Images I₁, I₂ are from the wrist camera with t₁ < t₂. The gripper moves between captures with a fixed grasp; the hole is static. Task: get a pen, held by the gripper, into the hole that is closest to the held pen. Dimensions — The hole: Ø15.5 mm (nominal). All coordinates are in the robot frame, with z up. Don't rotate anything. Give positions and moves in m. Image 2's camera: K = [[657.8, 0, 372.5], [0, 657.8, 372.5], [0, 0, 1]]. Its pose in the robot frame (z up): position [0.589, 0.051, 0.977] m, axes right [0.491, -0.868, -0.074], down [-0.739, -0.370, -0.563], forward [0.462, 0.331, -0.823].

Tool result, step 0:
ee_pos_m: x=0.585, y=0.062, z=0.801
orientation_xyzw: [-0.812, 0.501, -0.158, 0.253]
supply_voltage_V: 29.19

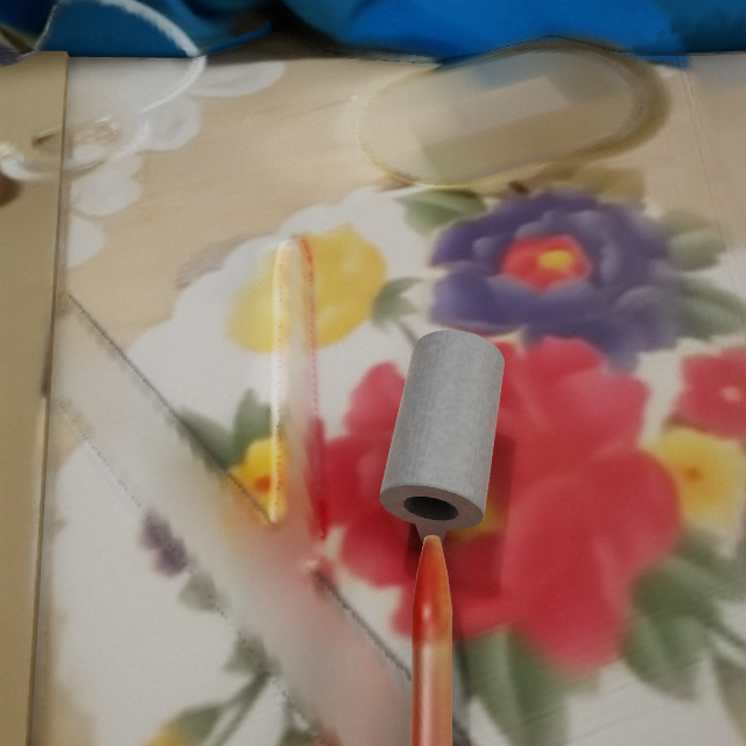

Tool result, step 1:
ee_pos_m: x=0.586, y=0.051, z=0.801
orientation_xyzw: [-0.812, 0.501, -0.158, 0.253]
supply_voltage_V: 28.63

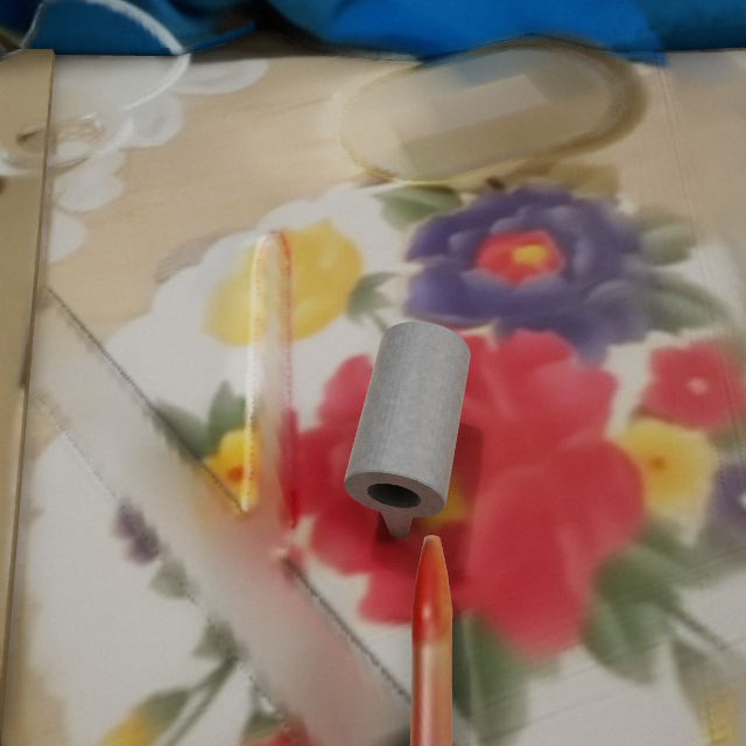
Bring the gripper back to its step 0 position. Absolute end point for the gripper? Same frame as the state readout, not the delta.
x=0.585, y=0.062, z=0.801
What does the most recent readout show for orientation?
[-0.812, 0.501, -0.158, 0.253]
